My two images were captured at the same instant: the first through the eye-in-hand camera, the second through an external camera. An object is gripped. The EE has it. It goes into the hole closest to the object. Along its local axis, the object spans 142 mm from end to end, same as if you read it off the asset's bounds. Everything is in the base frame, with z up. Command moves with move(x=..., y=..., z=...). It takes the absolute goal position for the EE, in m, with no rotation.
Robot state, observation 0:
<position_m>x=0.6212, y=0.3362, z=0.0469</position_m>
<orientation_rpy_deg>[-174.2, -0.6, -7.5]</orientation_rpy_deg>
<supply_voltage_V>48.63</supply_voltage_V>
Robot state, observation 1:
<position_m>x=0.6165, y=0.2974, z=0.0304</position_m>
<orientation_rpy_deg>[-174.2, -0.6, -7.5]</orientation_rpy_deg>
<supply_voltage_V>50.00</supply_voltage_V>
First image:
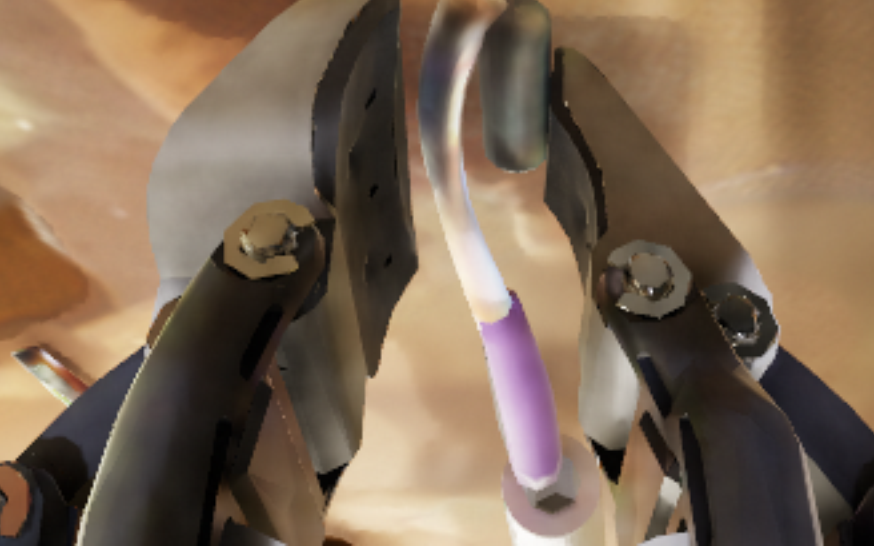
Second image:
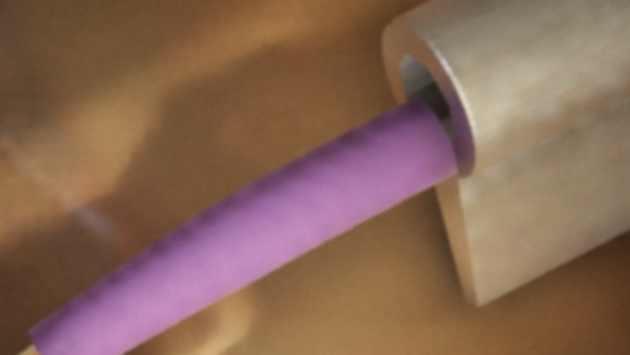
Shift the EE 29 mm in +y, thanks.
move(x=0.6165, y=0.3264, z=0.0304)
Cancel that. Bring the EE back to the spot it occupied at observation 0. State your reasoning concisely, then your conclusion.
Now at x=0.6165, y=0.2974, z=0.0304
Move by x=0.0047, y=0.0388, z=0.0165
x: 0.6165 + 0.0047 = 0.6212
y: 0.2974 + 0.0388 = 0.3362
z: 0.0304 + 0.0165 = 0.0469
Answer: move(x=0.6212, y=0.3362, z=0.0469)
